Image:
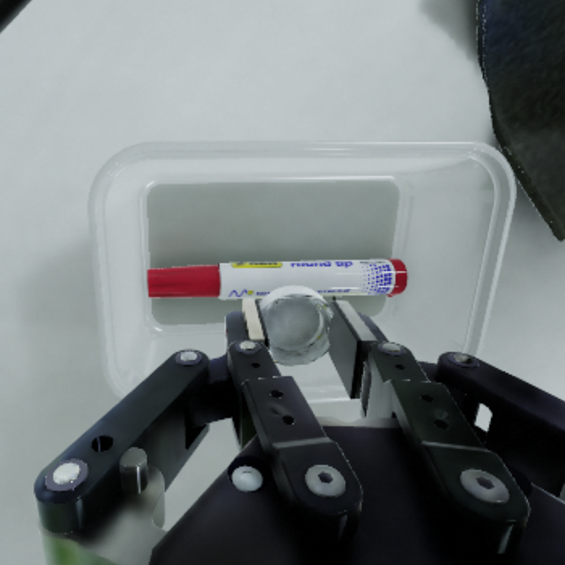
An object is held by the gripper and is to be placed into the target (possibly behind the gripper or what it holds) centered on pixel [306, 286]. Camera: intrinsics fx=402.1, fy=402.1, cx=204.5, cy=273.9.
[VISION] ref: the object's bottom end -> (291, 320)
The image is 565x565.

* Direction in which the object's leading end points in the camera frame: [0.03, -0.33, 0.94]
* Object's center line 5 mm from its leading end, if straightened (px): (295, 325)
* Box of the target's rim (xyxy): [91, 148, 520, 410]
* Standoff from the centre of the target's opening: 4.1 mm
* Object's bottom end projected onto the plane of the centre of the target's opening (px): (288, 316)
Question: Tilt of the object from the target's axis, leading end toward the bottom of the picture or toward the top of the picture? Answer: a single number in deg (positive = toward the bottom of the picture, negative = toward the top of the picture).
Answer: -2
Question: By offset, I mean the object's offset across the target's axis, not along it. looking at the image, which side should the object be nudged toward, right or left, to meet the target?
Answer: right
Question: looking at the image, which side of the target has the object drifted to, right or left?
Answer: left
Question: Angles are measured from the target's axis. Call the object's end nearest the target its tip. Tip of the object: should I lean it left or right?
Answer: Left.
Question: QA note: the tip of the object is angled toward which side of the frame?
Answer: Right
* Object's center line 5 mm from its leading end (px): (293, 325)
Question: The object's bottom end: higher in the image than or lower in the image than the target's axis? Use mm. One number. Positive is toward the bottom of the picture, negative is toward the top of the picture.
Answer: +13.2
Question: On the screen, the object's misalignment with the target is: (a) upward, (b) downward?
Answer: (b) downward
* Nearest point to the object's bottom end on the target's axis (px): (309, 289)
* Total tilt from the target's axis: 7 degrees
